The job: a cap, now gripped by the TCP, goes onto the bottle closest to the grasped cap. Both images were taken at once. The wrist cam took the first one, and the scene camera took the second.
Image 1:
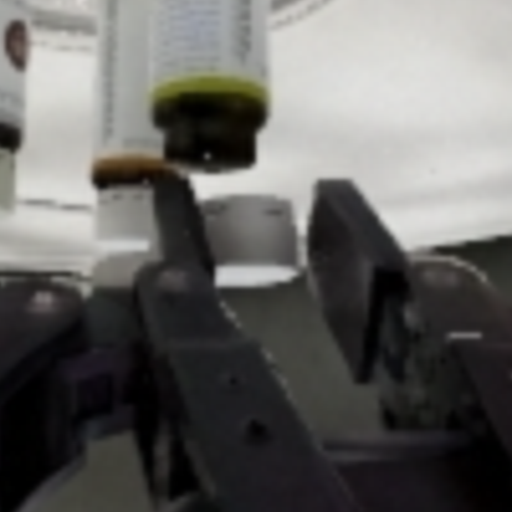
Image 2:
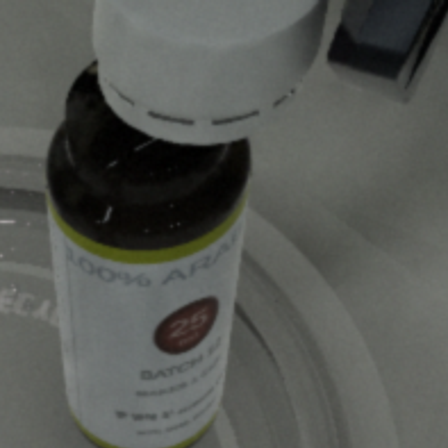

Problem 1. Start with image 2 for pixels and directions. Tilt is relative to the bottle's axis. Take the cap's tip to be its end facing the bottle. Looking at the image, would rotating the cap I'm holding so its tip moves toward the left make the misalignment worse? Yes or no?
Yes
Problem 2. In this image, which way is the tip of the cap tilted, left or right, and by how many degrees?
Left, 3 degrees
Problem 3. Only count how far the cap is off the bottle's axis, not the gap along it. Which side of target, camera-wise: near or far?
Near.
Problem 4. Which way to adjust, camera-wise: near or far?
Far.
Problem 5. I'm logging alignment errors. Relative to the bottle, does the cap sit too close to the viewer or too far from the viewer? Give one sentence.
It sits too close to the viewer.
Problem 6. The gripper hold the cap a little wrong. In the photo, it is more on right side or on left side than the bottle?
Right side
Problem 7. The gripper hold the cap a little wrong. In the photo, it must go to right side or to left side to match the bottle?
Left side
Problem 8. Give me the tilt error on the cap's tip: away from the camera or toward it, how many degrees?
Toward the camera, 2°
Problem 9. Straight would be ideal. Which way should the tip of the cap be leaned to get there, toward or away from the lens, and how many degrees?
Away from the lens, 2°
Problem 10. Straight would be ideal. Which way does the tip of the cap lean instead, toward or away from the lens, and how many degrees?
Toward the lens, 2°
